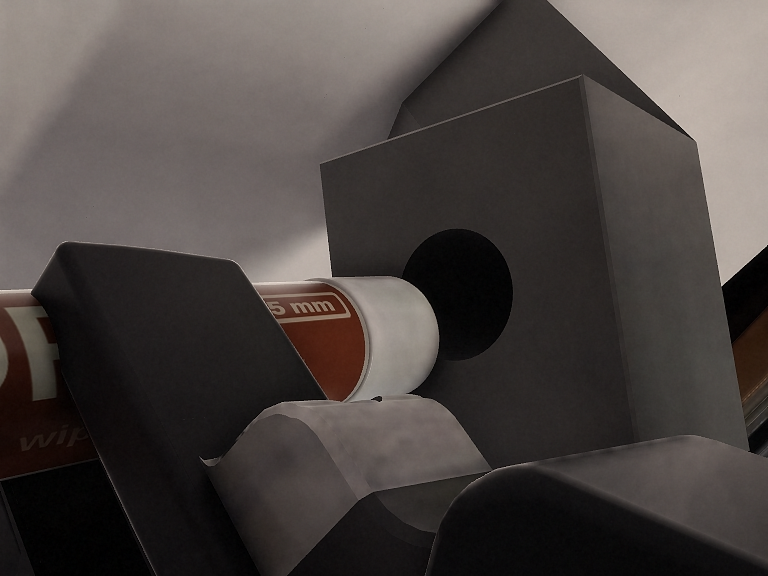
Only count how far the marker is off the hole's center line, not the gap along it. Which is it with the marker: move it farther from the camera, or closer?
Move it closer to the camera, 10.5 mm.
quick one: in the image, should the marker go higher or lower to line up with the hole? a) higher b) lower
a
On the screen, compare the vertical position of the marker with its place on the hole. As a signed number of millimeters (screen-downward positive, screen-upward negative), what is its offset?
+6.5 mm
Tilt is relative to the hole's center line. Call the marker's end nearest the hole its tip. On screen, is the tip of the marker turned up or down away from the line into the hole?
up
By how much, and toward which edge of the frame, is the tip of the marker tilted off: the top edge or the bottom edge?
4° toward the top edge
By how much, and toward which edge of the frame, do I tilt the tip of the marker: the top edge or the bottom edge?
4° toward the bottom edge
